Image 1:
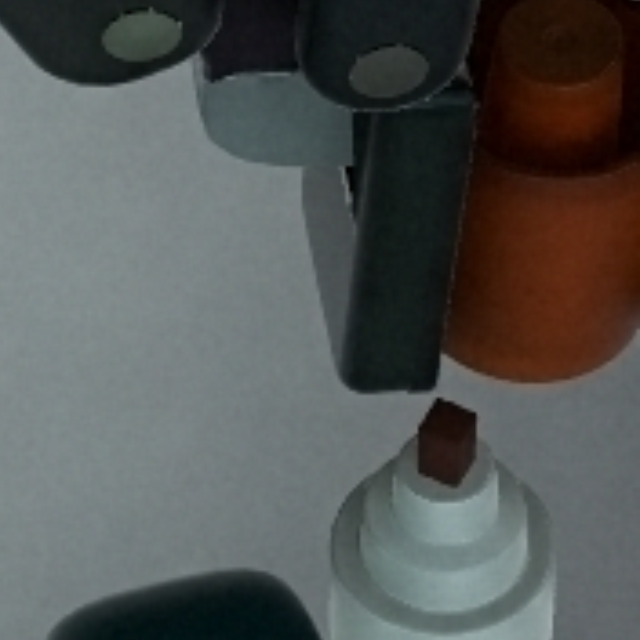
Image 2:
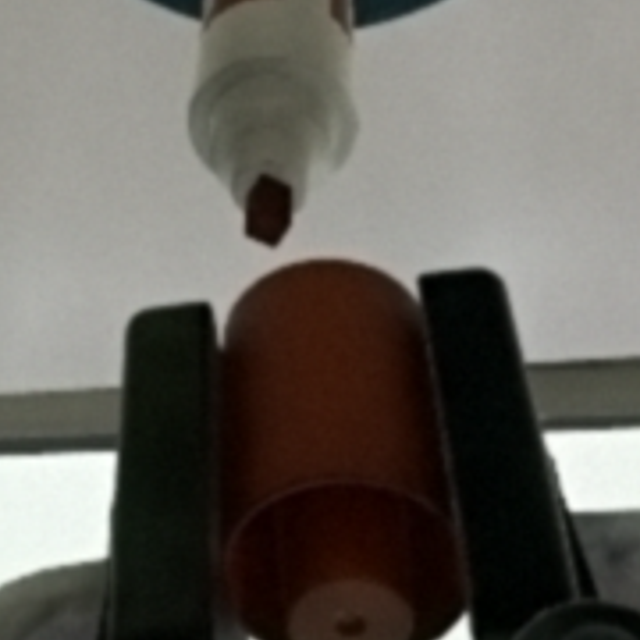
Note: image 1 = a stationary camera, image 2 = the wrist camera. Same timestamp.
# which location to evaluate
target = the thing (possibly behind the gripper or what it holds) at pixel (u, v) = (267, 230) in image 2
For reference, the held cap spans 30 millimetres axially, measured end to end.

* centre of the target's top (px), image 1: [447, 419]
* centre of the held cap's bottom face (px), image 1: [526, 290]
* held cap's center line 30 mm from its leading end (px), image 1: [560, 39]
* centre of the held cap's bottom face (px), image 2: [326, 341]
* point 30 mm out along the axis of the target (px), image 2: [256, 465]
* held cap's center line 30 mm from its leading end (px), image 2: [349, 621]
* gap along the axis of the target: 15.9 mm
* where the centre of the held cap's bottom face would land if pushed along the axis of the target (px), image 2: [326, 226]
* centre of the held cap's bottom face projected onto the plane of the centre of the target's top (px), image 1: [520, 411]
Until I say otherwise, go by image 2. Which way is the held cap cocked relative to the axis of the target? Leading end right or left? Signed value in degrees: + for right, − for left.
-3
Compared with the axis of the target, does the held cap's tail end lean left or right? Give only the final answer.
right
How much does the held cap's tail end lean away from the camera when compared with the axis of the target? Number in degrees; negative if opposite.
-1
